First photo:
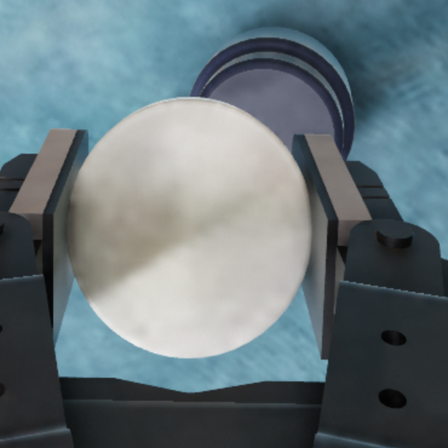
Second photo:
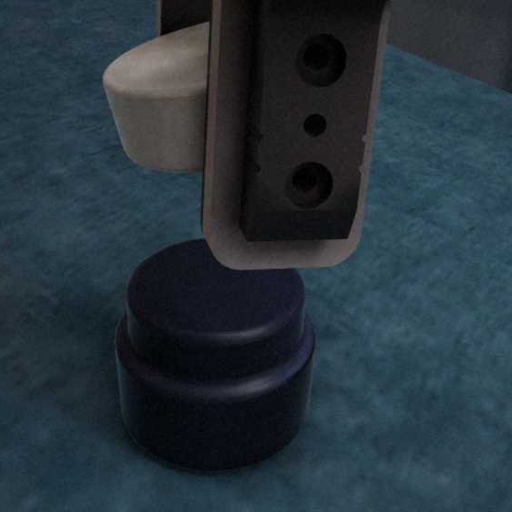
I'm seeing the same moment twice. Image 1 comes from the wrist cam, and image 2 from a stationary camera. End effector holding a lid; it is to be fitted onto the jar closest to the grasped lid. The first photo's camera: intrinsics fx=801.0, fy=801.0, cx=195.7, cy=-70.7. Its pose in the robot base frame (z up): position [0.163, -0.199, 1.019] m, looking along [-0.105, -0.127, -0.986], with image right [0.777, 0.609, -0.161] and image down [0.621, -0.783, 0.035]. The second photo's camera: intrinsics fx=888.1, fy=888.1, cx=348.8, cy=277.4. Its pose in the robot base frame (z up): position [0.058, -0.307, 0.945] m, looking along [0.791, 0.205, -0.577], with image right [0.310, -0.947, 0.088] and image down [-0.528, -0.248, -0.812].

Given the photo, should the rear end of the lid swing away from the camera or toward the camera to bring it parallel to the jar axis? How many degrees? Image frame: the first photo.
Away, 15 degrees

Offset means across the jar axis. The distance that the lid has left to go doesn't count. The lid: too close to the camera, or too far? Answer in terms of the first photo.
Too far

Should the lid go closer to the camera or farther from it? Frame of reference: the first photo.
Closer

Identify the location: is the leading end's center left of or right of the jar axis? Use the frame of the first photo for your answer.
Left

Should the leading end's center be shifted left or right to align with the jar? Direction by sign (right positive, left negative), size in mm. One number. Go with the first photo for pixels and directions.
9

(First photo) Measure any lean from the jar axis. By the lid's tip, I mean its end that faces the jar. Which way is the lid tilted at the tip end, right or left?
Left

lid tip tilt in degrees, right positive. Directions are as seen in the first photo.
-5
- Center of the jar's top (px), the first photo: (265, 136)
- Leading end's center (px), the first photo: (189, 212)
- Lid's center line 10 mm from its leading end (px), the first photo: (190, 223)
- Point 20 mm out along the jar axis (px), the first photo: (257, 166)
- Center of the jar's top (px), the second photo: (217, 282)
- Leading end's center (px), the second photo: (248, 121)
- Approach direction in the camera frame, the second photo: [-0.09, 0.81, 0.58]
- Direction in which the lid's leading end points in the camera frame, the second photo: [0.17, 0.85, 0.50]
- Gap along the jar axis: 39 mm
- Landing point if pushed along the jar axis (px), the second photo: (243, 312)
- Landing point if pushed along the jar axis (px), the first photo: (218, 146)

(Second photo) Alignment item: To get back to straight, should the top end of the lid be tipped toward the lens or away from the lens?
The top end should be tipped 7° toward the lens.

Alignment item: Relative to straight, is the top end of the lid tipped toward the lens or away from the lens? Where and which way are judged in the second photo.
The top end is tipped 7° away from the lens.
